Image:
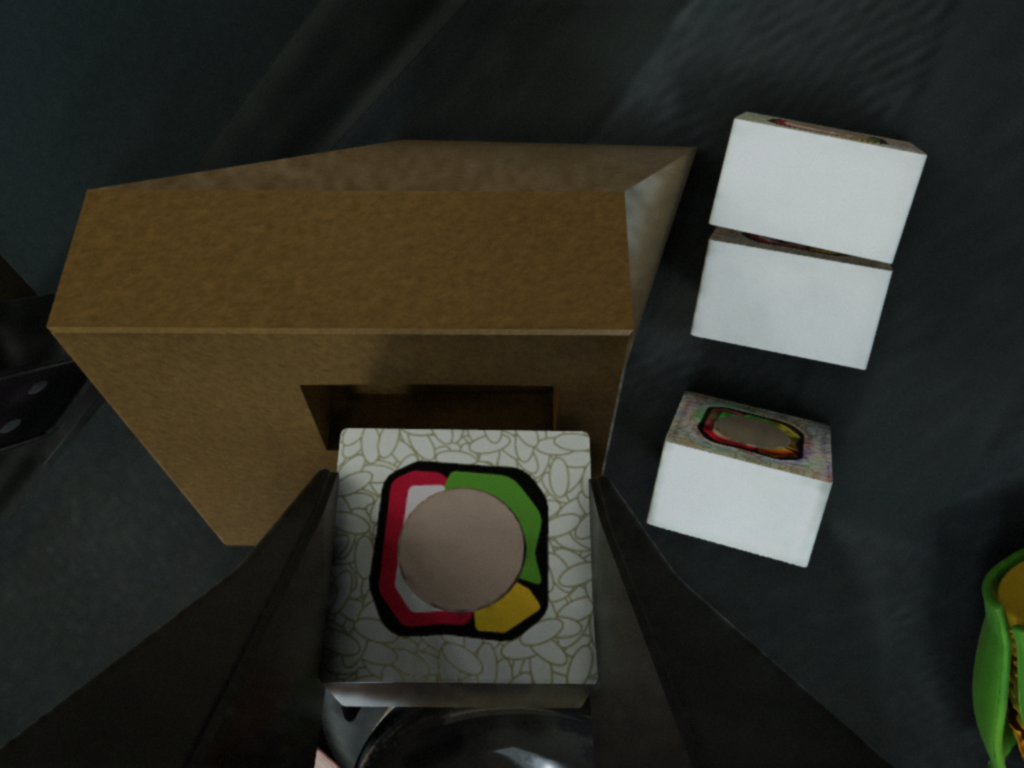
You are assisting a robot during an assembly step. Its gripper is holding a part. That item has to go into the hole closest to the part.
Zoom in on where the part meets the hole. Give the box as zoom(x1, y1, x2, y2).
zoom(120, 138, 750, 768)
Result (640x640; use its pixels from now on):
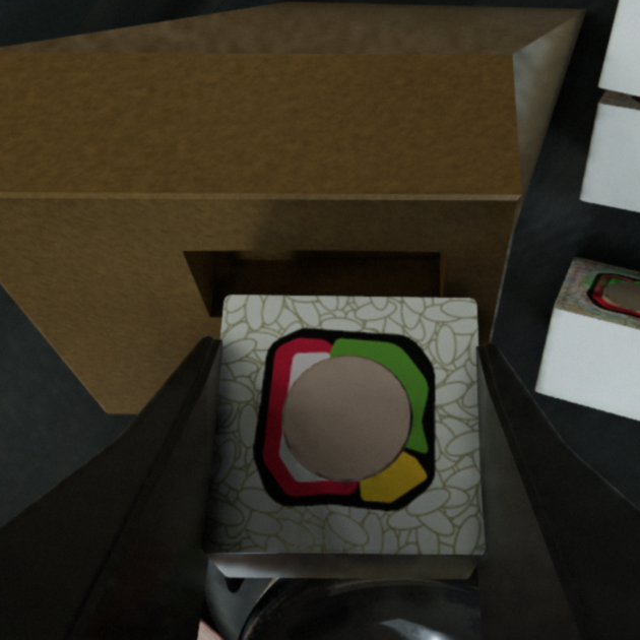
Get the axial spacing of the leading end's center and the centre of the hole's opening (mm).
5.4
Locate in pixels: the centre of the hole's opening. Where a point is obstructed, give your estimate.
[320, 287]
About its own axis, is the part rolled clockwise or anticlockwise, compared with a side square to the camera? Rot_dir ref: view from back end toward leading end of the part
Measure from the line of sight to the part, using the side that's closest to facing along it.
Anticlockwise
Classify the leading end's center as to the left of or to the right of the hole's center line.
Right
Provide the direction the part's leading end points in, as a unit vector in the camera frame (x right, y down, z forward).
[0.00, -0.89, 0.46]
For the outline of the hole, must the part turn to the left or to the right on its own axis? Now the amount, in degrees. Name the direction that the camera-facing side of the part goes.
1° left
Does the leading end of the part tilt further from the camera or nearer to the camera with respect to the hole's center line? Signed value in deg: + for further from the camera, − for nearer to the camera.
-2
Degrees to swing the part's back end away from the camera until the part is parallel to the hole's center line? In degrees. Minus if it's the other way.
-2
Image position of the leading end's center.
[352, 324]
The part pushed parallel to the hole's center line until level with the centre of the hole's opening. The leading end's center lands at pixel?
[353, 292]
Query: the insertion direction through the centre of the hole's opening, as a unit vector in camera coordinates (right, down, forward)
[0.01, -0.87, 0.49]
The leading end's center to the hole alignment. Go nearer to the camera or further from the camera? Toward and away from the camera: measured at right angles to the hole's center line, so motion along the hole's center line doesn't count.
Nearer
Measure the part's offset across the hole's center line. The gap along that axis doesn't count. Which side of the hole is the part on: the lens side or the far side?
the far side
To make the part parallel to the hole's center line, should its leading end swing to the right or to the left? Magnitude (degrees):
0°
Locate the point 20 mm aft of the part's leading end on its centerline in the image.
[348, 450]
